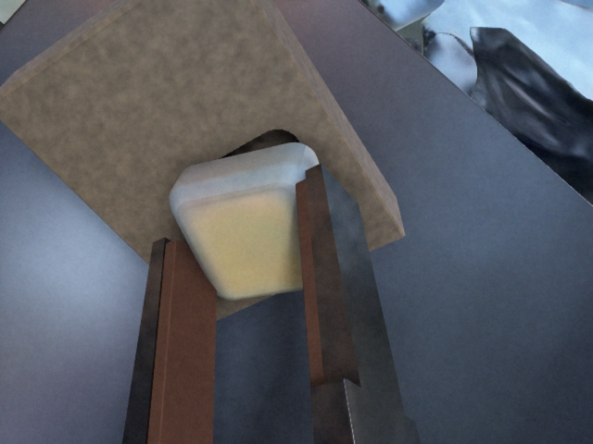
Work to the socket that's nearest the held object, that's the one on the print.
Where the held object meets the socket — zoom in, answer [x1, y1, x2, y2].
[160, 30, 480, 350]
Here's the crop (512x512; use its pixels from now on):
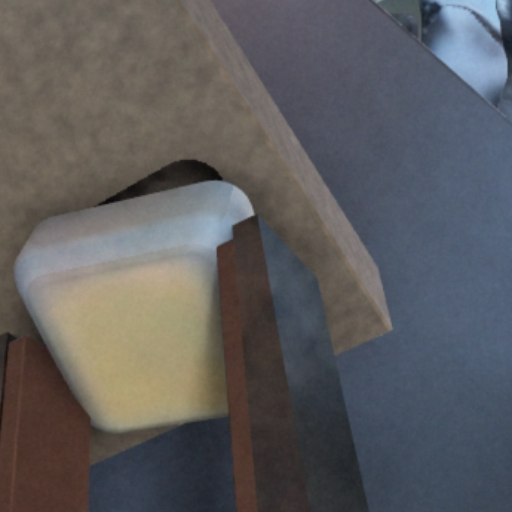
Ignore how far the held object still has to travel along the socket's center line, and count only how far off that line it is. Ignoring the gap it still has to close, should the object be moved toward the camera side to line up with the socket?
No
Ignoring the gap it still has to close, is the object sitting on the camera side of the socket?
Yes
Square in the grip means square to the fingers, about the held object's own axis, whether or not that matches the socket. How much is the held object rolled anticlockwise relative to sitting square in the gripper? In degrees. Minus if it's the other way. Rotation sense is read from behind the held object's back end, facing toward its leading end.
-14
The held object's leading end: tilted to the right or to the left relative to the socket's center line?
Right
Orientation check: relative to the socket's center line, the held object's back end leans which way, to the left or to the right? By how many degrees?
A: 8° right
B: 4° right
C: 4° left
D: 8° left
D
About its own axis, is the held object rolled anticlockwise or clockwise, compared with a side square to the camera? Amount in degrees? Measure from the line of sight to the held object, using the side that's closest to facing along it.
35° anticlockwise
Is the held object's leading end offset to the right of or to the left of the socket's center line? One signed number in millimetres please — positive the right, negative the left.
0.5
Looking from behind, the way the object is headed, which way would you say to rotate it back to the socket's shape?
Counterclockwise.
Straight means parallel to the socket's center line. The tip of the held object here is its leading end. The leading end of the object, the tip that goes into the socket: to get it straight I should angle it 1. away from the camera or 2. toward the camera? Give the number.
2
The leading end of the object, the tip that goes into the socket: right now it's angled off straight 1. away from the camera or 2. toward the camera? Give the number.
1
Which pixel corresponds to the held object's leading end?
(167, 293)
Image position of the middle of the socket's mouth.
(165, 288)
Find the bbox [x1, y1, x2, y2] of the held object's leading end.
[21, 170, 305, 395]
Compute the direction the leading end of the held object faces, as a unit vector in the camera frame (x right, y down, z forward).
[0.14, -0.57, 0.81]
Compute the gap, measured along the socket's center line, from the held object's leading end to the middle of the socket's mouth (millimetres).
3.7
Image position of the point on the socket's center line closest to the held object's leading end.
(163, 303)
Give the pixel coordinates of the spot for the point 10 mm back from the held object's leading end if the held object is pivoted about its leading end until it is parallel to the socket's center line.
(164, 335)
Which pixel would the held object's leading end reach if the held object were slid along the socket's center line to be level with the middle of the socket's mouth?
(168, 279)
